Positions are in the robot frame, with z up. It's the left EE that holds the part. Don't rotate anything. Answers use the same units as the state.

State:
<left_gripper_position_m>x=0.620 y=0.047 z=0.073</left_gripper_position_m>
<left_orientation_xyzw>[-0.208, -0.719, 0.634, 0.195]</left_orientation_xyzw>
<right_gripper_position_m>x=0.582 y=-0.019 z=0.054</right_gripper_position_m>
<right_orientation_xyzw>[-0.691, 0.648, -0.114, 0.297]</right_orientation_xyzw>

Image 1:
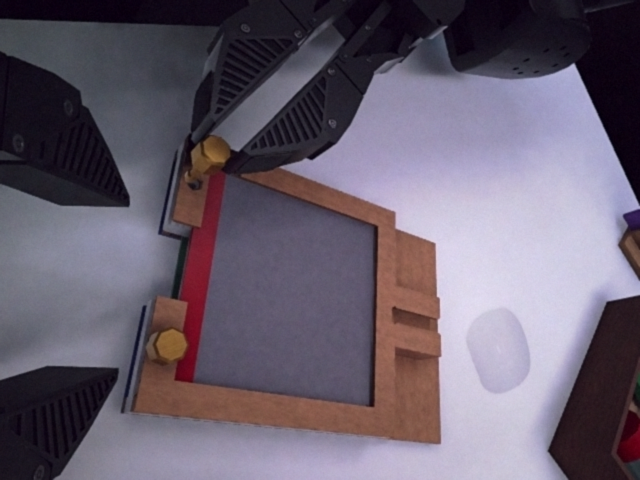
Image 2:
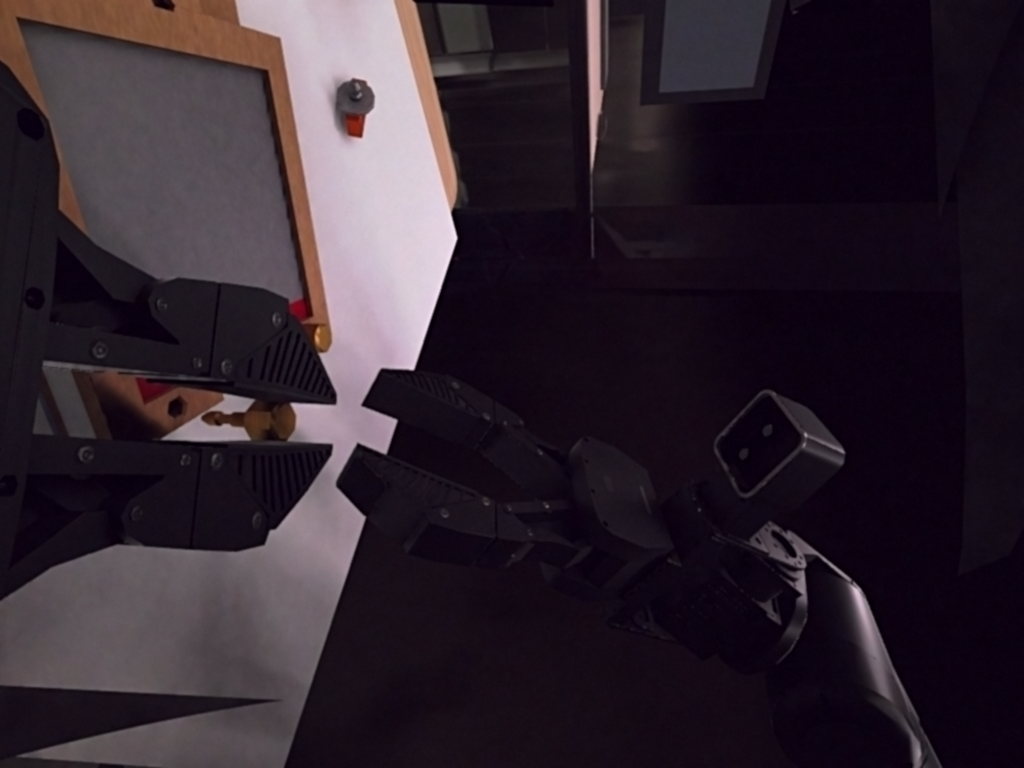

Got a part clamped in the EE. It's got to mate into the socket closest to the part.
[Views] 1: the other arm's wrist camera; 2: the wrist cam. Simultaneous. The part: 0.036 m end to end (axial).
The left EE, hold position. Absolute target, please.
x=0.620 y=0.047 z=0.073
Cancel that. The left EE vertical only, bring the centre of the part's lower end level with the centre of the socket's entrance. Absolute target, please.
x=0.620 y=0.047 z=0.066
